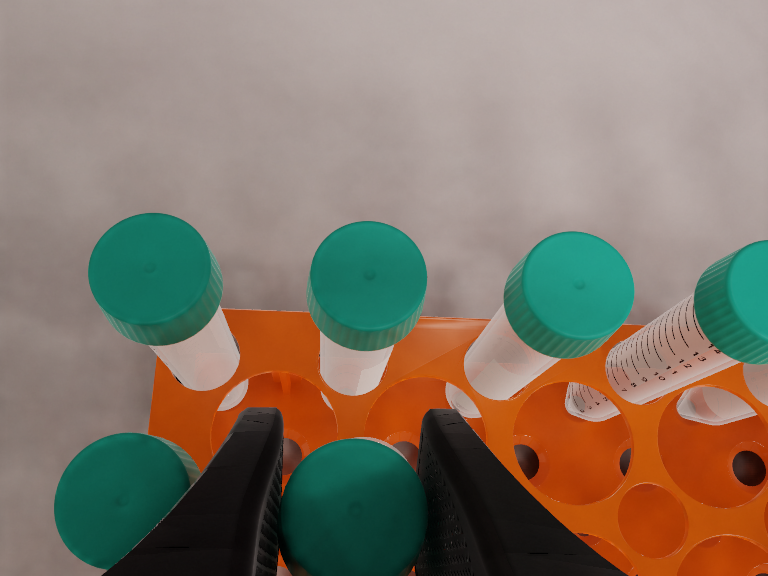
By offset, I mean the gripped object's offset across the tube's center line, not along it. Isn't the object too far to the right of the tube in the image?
No
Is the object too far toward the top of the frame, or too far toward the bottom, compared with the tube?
Too far toward the bottom
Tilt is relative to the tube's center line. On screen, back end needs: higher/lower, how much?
Lower, 10°
